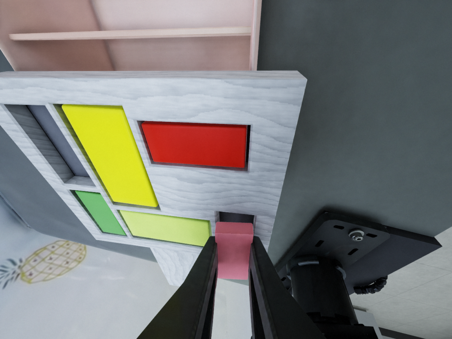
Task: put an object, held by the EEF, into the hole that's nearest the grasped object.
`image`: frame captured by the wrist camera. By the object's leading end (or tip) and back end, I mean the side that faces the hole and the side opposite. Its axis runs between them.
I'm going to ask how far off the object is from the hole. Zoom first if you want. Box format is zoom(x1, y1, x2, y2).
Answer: zoom(170, 200, 270, 300)
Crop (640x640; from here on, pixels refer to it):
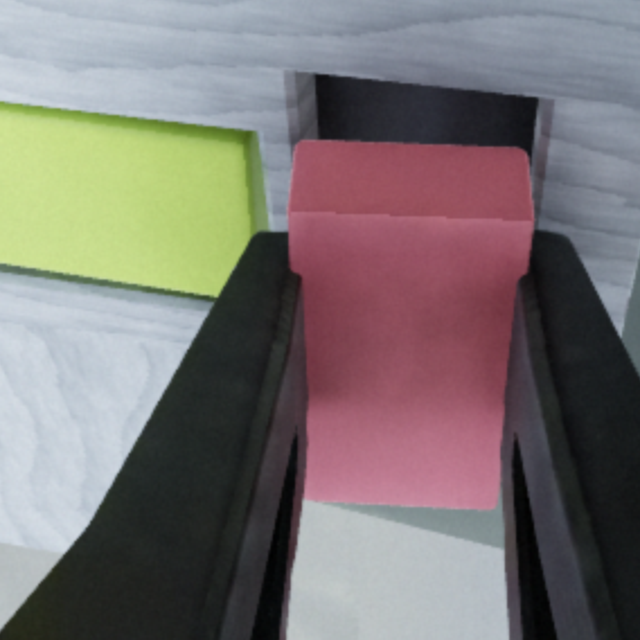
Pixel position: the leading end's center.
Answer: (405, 300)
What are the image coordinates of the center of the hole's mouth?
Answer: (414, 242)
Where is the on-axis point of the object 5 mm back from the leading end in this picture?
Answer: (404, 352)
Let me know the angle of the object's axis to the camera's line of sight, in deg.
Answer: 56 degrees
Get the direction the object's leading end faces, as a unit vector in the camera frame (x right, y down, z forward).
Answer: [0.05, -0.53, 0.85]
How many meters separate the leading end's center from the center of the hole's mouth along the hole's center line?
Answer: 0.0060 m
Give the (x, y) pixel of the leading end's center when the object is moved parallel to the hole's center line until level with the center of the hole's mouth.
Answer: (412, 241)
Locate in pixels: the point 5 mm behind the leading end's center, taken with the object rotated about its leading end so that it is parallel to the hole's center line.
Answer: (398, 354)
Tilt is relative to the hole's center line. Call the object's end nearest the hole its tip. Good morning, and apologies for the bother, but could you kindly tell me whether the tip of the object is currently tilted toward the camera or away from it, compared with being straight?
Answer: Away
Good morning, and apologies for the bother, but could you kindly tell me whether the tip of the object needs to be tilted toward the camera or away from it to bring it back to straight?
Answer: Toward
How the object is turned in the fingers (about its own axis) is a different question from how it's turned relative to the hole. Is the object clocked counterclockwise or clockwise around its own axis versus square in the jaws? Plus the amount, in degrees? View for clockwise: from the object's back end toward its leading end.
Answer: 0 degrees
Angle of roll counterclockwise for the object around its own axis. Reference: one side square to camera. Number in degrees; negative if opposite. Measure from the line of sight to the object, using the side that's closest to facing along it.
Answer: -1
